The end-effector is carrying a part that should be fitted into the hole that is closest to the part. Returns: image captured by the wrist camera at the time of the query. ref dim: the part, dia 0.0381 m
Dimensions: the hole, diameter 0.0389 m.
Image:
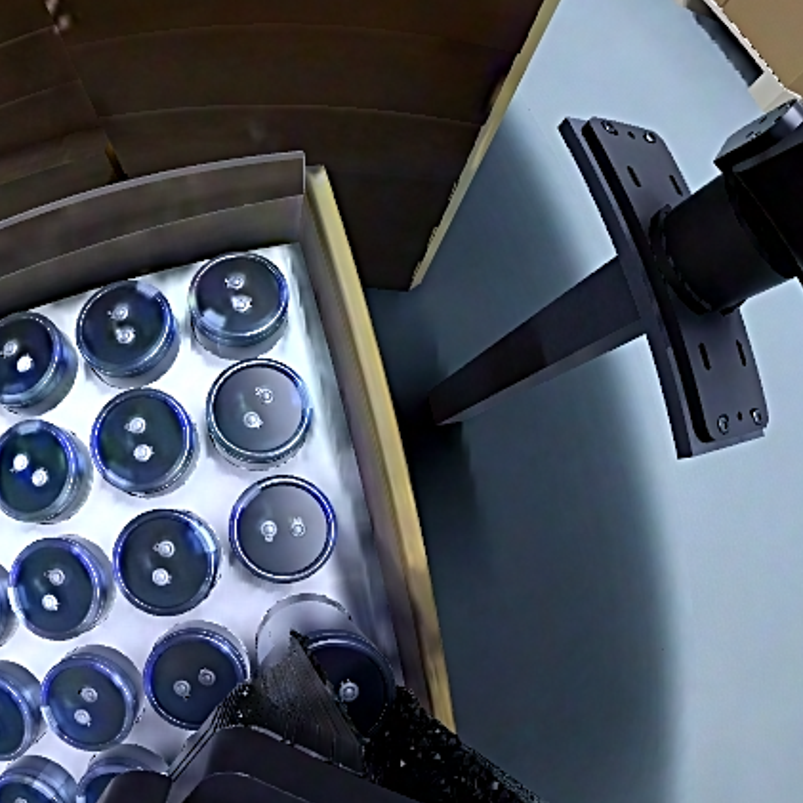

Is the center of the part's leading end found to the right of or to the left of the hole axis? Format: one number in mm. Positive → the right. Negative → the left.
-0.6
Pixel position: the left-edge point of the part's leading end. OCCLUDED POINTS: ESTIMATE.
[256, 650]
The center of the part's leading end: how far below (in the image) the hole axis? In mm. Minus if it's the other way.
+0.6
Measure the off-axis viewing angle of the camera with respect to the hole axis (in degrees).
15°
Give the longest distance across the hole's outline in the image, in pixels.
100 px
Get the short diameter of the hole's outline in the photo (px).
95 px
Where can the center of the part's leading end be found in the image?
[307, 649]
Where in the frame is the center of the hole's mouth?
[306, 642]
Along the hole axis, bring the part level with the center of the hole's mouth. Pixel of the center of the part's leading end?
[305, 644]
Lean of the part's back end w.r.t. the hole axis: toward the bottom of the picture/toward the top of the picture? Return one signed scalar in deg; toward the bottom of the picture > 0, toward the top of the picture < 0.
+3
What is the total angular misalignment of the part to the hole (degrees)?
4°
